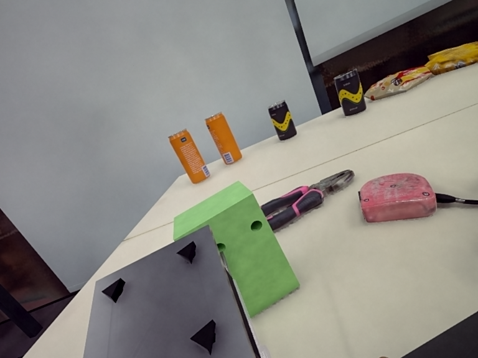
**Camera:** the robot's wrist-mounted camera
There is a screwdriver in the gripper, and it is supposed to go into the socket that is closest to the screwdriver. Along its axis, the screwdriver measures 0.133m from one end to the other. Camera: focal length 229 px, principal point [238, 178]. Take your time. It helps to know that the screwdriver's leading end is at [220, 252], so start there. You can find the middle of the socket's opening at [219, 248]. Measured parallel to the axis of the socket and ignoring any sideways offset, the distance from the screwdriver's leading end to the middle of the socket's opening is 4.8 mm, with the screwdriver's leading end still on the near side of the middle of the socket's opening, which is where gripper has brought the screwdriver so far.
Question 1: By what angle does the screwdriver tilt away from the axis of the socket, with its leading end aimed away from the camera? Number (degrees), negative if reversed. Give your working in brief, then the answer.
If it were straight, the screwdriver would be seen about 31° from end-on
It's seen about 53° from end-on
Its back end leans 53 - 31 = 22° further from the camera, so its leading end points nearer to the camera
=> -22
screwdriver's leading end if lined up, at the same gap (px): [220, 252]
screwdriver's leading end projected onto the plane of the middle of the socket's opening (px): [219, 248]
